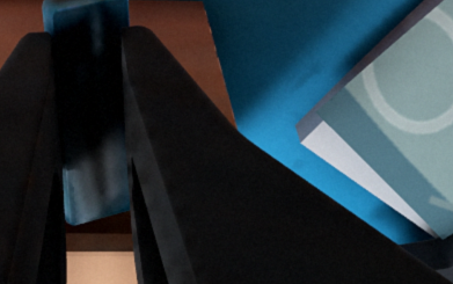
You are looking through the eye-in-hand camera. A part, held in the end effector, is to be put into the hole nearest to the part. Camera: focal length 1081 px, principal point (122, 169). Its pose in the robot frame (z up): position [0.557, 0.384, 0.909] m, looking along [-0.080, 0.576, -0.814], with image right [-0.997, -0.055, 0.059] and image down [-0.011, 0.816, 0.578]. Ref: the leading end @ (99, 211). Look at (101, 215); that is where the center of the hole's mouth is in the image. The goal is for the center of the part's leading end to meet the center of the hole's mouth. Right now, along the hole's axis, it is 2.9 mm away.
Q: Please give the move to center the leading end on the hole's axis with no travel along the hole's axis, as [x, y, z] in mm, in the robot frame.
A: [-0.5, 0.0, -3.0]
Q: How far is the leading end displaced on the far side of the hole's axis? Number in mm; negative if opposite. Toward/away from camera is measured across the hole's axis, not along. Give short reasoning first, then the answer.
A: Leading end at (99, 211), hole at (101, 215)
Gap along the axis ≈ 2.9 mm
Pushed straight in, it lands at (98, 229)
Its miss has a component of 15.0 px toward the camera
Scale that way ≈ 4.91 px/mm
Offset = 15.0 / 4.91 = 3.1 mm
Answer: -3.1
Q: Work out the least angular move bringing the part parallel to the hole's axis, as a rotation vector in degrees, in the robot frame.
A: [-1, 0, -5]
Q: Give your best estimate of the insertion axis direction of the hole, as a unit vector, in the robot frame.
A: [0.00, 1.00, 0.00]
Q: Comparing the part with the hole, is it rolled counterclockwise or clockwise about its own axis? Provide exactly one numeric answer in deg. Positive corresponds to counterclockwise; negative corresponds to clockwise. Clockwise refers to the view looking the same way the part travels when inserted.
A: 18
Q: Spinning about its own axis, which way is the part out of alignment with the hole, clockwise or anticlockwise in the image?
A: It's out anticlockwise.
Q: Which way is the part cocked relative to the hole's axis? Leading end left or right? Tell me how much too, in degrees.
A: Right, 5 deg
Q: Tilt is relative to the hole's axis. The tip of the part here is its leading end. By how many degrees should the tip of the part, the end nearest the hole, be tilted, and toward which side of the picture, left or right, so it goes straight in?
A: 5° to the left
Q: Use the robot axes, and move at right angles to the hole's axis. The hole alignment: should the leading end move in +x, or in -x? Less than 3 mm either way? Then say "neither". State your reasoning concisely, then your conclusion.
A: Move right ≈ 0.3 mm, along [-1.00, 0.00, 0.07]
Move away from the camera ≈ 3.0 mm, along [-0.07, 0.00, -1.00]
x: 0.3 × -1.0 + 3.0 × -0.07 = -0.5 mm
Answer: neither
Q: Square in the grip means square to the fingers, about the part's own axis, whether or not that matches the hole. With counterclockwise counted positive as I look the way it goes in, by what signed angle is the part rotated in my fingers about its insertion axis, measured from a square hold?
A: 19°
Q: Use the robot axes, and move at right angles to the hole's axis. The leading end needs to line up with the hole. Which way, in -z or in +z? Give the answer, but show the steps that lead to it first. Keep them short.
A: Move right ≈ 0.3 mm, along [-1.00, 0.00, 0.07]
Move away from the camera ≈ 3.0 mm, along [-0.07, 0.00, -1.00]
z: 0.3 × 0.07 + 3.0 × -1.0 = -3.0 mm
Answer: -z
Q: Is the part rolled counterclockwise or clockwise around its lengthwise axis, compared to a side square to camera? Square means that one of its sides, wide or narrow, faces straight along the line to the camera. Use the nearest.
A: Counterclockwise
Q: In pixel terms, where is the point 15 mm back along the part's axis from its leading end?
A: (92, 107)
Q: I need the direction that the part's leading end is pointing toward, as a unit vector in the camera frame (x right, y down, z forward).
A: [0.04, 0.82, 0.57]
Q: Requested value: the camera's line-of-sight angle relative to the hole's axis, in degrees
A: 52 deg
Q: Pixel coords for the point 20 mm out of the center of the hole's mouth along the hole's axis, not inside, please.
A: (108, 78)
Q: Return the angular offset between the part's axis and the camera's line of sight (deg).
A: 53 deg
